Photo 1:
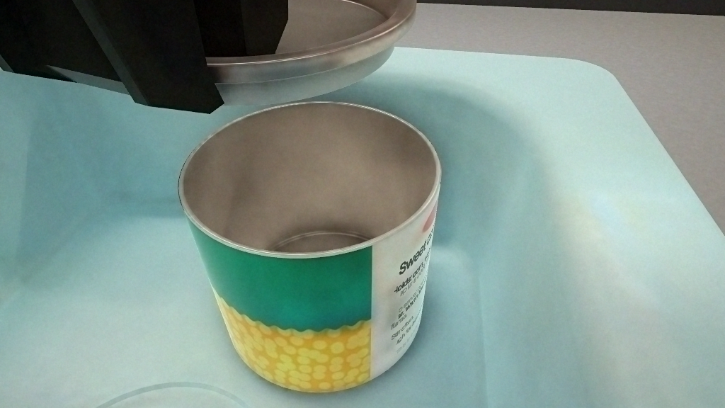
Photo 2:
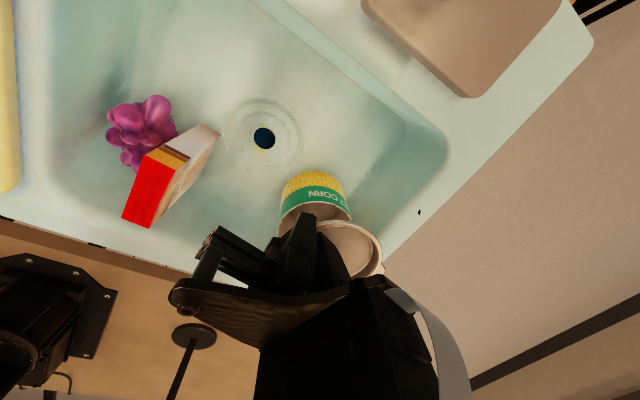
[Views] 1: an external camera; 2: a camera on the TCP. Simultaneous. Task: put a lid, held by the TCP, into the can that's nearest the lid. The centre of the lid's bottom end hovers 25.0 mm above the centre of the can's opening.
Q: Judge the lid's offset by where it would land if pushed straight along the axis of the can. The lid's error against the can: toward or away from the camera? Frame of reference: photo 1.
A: Away
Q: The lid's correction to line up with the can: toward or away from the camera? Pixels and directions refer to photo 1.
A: Toward
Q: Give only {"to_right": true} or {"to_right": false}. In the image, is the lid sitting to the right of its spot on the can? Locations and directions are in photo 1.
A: {"to_right": false}
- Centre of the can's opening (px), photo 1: [312, 161]
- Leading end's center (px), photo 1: [265, 42]
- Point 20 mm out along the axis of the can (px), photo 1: [304, 80]
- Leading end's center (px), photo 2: [332, 252]
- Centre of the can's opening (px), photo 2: [315, 234]
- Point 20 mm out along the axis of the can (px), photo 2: [317, 252]
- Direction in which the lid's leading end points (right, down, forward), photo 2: [-0.06, -0.52, 0.85]
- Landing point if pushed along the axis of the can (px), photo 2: [328, 228]
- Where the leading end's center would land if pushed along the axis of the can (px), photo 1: [280, 144]
